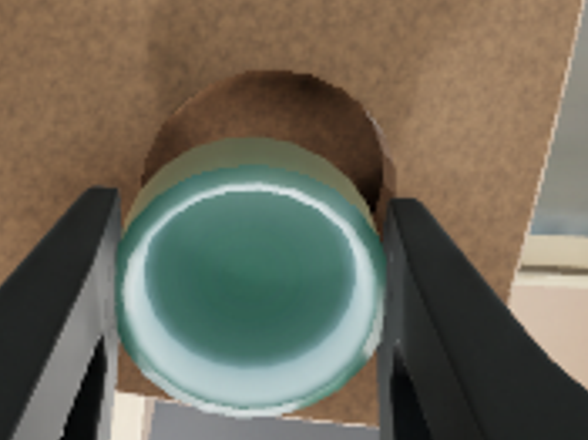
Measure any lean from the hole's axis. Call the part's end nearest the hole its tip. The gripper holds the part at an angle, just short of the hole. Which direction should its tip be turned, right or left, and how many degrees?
Left, 5 degrees

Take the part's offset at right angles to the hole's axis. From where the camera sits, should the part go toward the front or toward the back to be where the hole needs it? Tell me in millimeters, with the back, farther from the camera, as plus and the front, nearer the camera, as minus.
-3.5 mm

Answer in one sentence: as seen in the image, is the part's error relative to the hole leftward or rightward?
Its error is leftward.

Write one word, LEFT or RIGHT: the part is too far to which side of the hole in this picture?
LEFT

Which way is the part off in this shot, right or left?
It's off to the left.
